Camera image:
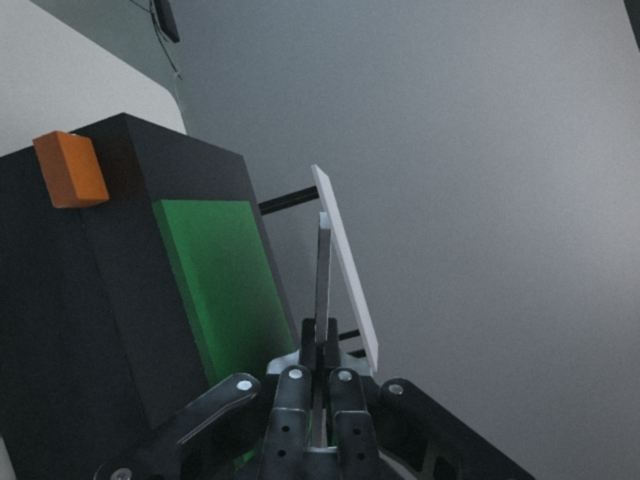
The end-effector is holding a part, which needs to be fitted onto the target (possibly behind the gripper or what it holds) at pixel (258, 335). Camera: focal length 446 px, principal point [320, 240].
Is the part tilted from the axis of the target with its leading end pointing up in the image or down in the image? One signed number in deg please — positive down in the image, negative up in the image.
-17
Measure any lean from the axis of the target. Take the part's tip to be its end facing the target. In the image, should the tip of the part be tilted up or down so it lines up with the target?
down
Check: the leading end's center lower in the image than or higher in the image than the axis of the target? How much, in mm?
Lower, 2.5 mm
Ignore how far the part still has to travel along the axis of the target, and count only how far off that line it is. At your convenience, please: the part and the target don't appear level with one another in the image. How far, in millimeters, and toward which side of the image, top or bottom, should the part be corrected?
Toward the top, 2.5 mm
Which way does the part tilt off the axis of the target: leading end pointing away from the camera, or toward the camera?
Toward
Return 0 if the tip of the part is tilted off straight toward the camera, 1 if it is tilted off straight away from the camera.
0
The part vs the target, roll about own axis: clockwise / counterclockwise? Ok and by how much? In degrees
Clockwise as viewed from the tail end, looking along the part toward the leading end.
Counterclockwise, 3°
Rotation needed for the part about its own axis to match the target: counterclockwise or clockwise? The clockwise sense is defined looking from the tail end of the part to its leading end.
Clockwise
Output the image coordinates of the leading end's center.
[314, 324]
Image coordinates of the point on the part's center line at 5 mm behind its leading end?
[323, 325]
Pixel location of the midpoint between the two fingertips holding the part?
[318, 334]
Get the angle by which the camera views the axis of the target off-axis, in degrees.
71°
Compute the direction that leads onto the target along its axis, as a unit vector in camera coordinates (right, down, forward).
[-0.95, 0.28, 0.14]
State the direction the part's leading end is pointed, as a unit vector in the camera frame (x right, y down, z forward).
[-1.00, -0.04, -0.01]
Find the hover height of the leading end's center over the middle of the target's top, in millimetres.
32.9 mm
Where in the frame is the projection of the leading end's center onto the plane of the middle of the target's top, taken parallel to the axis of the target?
[260, 339]
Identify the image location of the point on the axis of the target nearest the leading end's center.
[313, 320]
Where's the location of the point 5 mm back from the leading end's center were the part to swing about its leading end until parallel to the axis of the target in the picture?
[323, 322]
